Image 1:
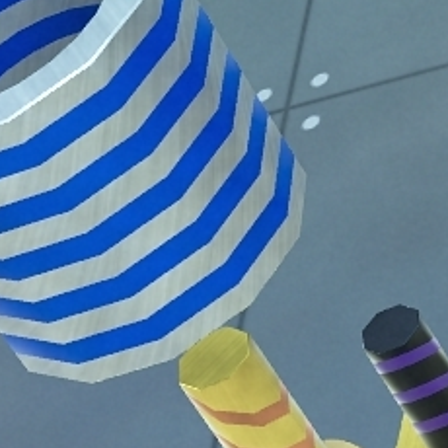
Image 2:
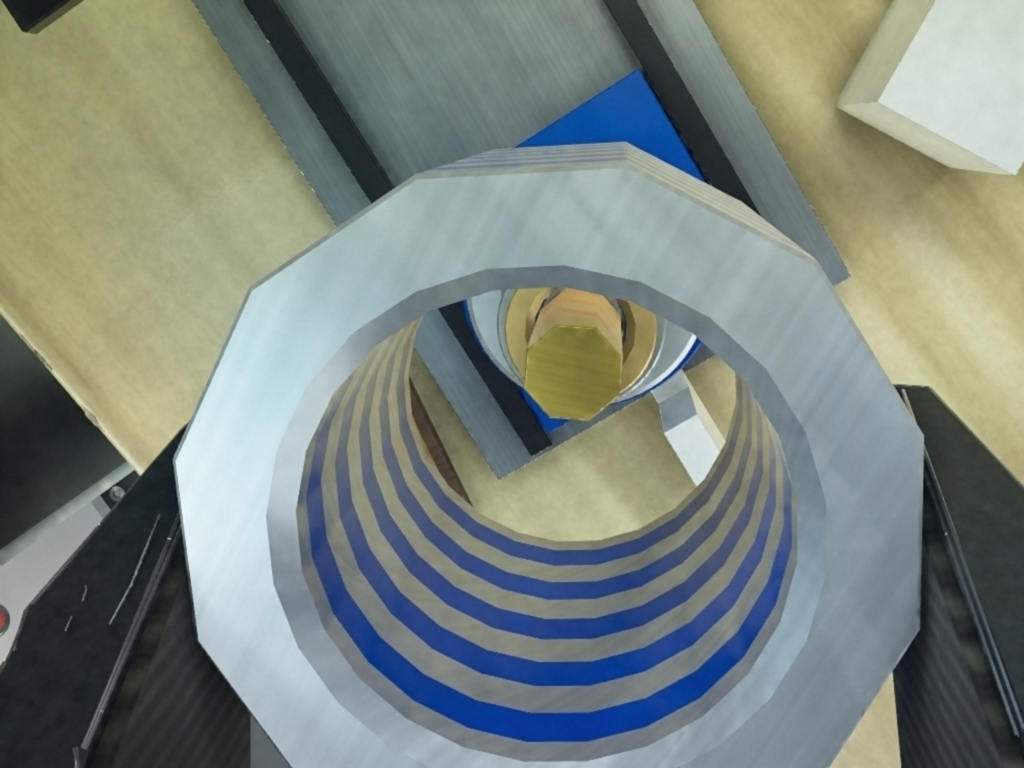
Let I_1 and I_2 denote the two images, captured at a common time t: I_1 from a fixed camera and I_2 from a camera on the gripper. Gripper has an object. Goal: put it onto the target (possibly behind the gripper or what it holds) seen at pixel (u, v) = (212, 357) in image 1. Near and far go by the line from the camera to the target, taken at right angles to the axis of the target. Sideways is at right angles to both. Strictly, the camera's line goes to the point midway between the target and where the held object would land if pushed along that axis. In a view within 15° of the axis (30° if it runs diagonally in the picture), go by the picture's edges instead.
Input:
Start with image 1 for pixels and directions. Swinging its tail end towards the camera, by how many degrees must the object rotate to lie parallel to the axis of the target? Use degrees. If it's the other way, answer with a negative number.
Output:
1
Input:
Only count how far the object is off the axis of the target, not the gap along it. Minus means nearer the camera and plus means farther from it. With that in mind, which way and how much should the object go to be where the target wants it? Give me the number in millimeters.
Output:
+3.6 mm
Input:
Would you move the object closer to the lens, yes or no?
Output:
No
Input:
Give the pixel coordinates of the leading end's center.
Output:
(154, 254)
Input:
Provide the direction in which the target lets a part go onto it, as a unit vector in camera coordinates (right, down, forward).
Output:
[0.45, 0.70, 0.55]
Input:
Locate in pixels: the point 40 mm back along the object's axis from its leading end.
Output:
(10, 42)
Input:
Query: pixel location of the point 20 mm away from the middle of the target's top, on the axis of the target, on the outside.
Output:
(147, 262)
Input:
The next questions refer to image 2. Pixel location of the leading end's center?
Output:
(571, 383)
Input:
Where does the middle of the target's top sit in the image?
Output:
(573, 373)
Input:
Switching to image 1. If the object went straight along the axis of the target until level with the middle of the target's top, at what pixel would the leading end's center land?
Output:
(229, 364)
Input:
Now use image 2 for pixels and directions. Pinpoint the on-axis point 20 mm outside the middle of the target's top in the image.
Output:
(567, 414)
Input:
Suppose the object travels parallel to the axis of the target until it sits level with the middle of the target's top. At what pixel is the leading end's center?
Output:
(577, 341)
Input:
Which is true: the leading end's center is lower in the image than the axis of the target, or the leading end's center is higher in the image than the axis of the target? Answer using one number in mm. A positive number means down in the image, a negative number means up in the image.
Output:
-3.9
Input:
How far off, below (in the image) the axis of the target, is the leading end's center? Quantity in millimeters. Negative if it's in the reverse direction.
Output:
-3.9
